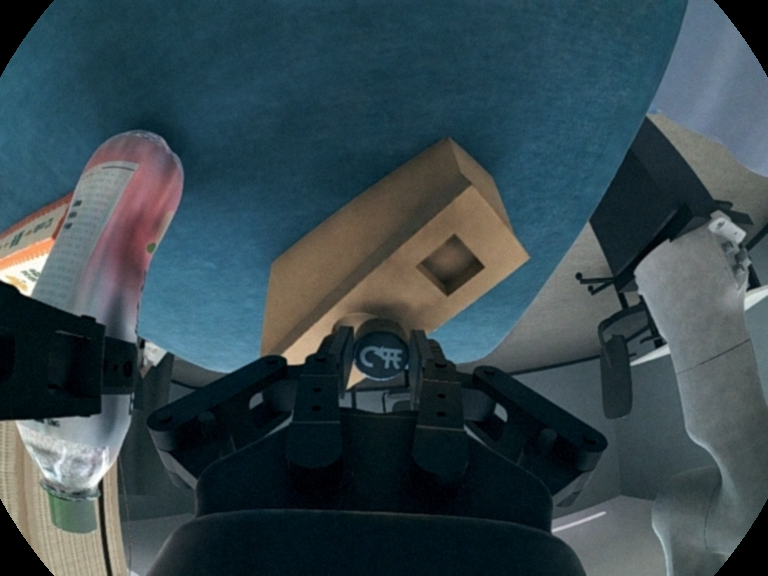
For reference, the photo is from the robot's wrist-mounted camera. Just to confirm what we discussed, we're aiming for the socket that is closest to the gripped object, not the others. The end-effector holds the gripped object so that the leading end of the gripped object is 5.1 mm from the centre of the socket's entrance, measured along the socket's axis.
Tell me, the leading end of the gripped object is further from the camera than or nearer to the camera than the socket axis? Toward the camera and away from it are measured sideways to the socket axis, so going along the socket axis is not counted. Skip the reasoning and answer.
nearer

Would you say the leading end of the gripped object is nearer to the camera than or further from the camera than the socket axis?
nearer

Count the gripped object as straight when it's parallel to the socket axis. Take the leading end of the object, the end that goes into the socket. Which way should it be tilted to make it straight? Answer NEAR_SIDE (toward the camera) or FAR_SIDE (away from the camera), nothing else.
NEAR_SIDE

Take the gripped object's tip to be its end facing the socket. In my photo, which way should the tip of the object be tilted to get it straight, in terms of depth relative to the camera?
Toward the camera

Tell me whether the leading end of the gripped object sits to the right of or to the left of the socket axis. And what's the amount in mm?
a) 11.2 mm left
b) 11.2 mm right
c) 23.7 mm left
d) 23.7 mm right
b

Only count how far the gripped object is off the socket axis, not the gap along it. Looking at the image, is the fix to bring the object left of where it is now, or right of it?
The fix is to bring it left.

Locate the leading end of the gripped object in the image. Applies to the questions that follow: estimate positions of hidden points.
(381, 341)

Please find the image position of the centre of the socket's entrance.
(362, 337)

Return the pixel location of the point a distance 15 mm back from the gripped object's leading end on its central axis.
(380, 354)

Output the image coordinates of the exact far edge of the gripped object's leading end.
(379, 364)

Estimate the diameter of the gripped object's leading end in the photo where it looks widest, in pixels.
54 px

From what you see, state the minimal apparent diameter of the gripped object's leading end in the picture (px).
48 px

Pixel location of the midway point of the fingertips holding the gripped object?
(381, 350)

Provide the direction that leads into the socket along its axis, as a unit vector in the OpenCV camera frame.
[0.02, -0.55, 0.84]

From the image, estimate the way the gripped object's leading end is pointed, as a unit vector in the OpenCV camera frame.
[0.01, -0.28, 0.96]

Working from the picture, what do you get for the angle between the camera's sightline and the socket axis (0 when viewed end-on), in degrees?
43 degrees

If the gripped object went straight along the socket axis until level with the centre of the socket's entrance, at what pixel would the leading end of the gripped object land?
(381, 335)

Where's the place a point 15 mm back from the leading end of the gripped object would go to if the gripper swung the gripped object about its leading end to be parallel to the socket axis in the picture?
(380, 360)
